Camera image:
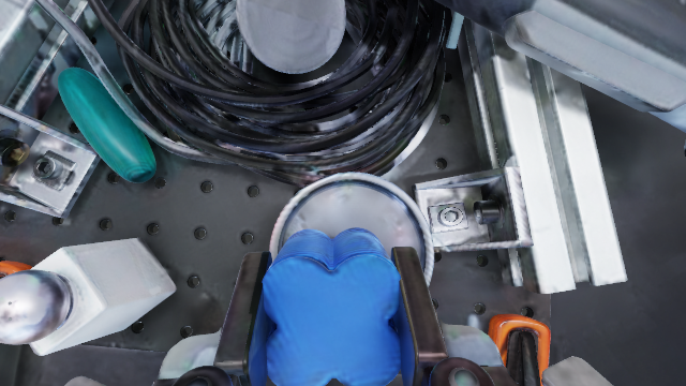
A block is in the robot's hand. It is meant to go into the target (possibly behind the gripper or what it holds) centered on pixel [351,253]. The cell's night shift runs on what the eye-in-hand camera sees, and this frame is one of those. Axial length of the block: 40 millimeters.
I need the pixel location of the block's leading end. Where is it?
[333, 277]
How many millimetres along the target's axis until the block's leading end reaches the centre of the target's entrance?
Can't tell exactly when looking along the axis: about 4 to 19 mm. A look from the side would help.
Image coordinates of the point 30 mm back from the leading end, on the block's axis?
[333, 309]
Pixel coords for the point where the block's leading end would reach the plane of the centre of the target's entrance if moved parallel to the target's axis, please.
[333, 275]
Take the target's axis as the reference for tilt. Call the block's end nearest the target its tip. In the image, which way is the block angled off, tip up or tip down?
Tip up
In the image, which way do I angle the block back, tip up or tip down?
Tip down
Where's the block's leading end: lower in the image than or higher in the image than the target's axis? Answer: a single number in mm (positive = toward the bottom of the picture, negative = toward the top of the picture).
+8
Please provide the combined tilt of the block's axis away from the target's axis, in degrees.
10.3 degrees
